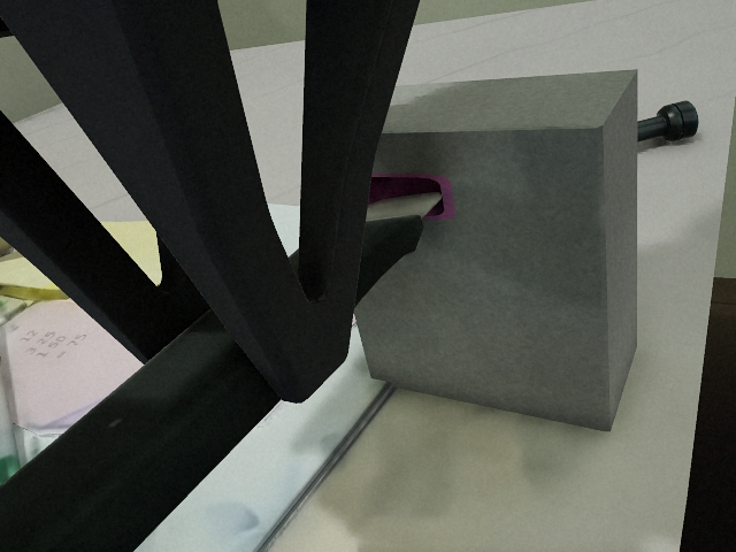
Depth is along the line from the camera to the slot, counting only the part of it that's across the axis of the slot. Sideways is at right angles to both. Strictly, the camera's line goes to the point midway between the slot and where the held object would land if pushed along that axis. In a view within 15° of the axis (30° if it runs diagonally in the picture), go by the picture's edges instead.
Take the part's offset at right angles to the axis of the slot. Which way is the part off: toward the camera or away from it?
Toward the camera, 5.7 mm.
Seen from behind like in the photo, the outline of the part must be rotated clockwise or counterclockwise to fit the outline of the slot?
clockwise
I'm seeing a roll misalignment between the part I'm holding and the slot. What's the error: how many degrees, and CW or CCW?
10° CCW
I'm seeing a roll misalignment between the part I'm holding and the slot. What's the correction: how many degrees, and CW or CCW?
10° CW
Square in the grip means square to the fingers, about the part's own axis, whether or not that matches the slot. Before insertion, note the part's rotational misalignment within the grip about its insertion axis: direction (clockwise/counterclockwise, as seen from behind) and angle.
Counterclockwise, 6°
